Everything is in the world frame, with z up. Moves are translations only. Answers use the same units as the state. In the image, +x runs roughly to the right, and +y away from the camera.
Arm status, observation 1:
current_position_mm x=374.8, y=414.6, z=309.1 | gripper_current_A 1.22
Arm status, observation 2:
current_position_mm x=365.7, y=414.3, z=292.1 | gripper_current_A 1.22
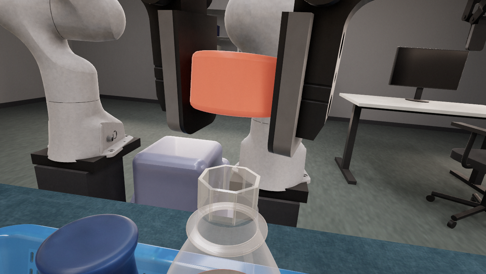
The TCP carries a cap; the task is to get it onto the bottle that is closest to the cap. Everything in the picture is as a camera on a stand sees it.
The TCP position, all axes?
x=365.7, y=414.3, z=292.1

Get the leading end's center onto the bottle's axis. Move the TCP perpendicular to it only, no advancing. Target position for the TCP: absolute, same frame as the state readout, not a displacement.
x=364.6, y=421.4, z=292.1

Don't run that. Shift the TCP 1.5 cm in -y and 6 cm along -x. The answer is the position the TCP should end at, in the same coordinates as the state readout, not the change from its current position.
x=305.7, y=399.3, z=292.1
